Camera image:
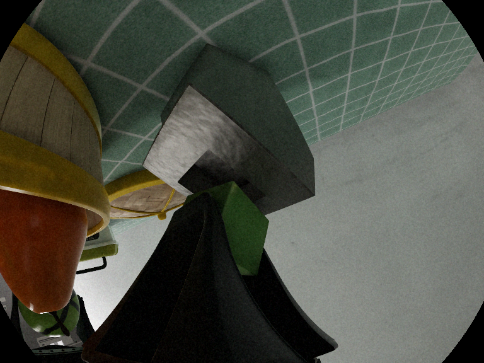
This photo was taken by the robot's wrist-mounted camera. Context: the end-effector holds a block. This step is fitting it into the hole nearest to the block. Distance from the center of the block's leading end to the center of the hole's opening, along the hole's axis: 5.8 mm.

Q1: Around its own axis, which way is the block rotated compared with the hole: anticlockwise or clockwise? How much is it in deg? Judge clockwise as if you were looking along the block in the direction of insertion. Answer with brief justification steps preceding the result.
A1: Across its leading end, its midline runs from x=207, y=187 to x=244, y=224
Matched to the hole, that would run from x=202, y=189 to x=250, y=223
So it's rolled about 14° clockwise
Answer: 14° clockwise

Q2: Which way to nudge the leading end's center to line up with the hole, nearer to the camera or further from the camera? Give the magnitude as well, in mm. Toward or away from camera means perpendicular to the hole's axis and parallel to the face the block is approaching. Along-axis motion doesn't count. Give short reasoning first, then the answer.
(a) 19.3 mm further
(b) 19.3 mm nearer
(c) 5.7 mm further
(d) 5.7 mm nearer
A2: Leading end at x=227, y=207, hole at x=217, y=188
Gap along the axis ≈ 5.8 mm
Pushed straight in, it lands at x=230, y=199
Its miss has a component of 5.9 px further from the camera
Scale that way ≈ 1.03 px/mm
Offset = 5.9 / 1.03 = 5.7 mm
Answer: d
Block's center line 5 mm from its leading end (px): x=225, y=215
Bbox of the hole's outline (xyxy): [176, 149, 267, 214]
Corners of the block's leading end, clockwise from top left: x=187, y=194, x=234, y=179, x=270, y=220, x=223, y=226
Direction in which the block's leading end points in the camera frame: [0.25, -0.71, 0.65]
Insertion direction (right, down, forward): [0.24, -0.73, 0.64]
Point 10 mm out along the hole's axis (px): x=211, y=202
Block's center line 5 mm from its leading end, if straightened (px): x=225, y=215
